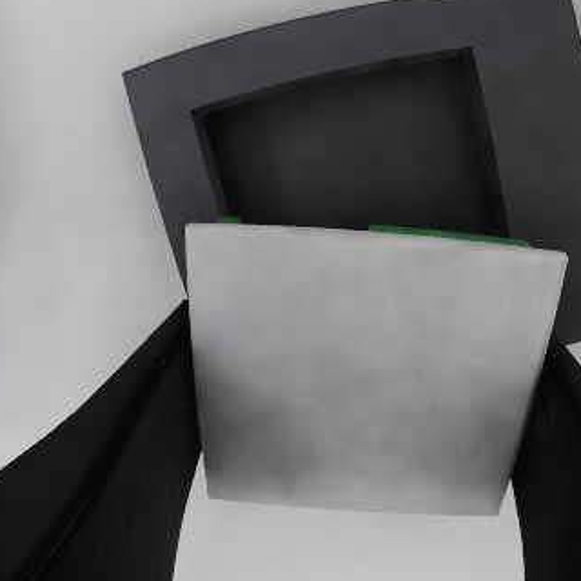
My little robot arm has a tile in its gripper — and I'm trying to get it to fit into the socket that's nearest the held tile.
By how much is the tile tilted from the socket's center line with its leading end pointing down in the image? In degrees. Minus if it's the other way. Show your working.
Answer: Leading end at [365, 336]
20 mm back along its center line: [365, 388]
If it were straight, that would be at [379, 375]
The difference has a component of 12.8 px down in the image
At about 5.45 px/mm, that's 12.8 / 5.45 = 2.3 mm
Its tail end leans asin(2.3 / 20) = 7° that way, so its leading end points up in the image
Final answer: -7

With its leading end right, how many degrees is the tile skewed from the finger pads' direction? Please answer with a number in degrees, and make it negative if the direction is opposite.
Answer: 0

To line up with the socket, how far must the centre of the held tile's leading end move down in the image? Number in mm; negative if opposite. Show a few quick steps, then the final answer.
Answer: Leading end at [365, 336], socket at [360, 181]
Gap along the axis ≈ 8.7 mm
Pushed straight in, it lands at [361, 323]
Its miss has a component of 143.0 px down in the image
Scale that way ≈ 4.69 px/mm
Offset = 143.0 / 4.69 = 30.5 mm
Final answer: -30.5

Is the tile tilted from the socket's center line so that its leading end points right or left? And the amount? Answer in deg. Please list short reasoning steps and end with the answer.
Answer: Leading end at [365, 336]
20 mm back along its center line: [365, 388]
If it were straight, that would be at [379, 375]
The difference has a component of 13.1 px left
At about 5.92 px/mm, that's 13.1 / 5.92 = 2.2 mm
Its tail end leans asin(2.2 / 20) = 6° that way, so its leading end points right
Final answer: Right, 6 degrees

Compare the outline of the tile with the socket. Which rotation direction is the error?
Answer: Clockwise

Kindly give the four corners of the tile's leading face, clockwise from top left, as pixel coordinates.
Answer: [221, 216], [525, 240], [483, 437], [229, 420]

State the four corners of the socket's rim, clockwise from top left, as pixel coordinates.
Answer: [189, 109], [472, 46], [513, 259], [252, 324]

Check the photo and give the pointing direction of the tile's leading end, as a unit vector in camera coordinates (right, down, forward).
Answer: [0.02, -0.49, 0.87]
